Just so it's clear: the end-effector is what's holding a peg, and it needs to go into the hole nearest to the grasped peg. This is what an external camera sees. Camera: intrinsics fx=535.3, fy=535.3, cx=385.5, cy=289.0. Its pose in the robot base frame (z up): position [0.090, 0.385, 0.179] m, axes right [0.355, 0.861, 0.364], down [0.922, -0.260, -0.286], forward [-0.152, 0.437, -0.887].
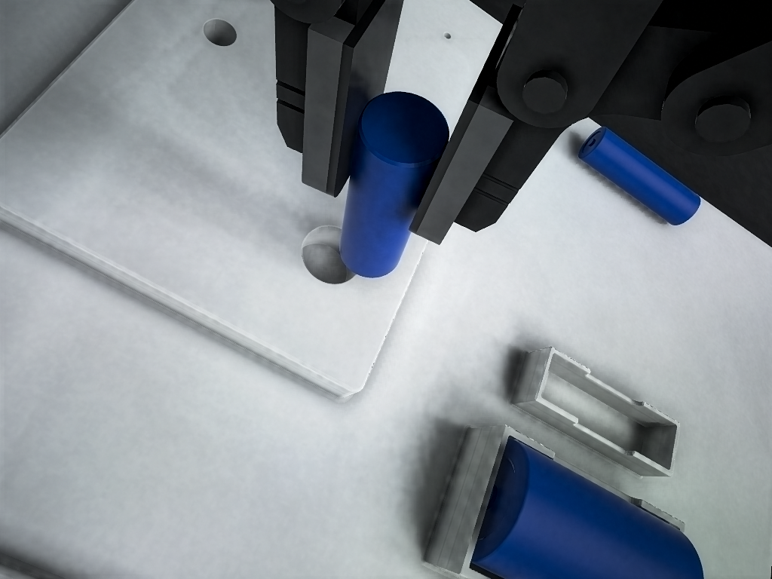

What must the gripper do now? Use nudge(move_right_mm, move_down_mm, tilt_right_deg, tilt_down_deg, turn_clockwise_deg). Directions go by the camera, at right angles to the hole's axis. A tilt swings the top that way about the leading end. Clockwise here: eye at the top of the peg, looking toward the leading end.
nudge(-6.5, -2.6, 13, 4, 0)
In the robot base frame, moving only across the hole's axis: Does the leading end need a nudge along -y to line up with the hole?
Yes
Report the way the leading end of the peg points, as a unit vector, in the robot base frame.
[0.14, 0.18, -0.97]
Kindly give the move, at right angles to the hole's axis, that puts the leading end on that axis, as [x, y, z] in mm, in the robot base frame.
[-4.9, -5.0, 0.0]
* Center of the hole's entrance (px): x=332, y=254
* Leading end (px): x=370, y=249
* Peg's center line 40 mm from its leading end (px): x=396, y=157
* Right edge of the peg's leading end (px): x=401, y=251
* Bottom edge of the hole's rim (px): x=331, y=283
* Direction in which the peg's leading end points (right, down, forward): [-0.15, 0.37, 0.92]
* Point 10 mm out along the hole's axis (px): x=342, y=240
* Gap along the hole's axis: 13.0 mm
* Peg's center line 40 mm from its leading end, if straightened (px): x=441, y=175
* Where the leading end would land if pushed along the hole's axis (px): x=354, y=266
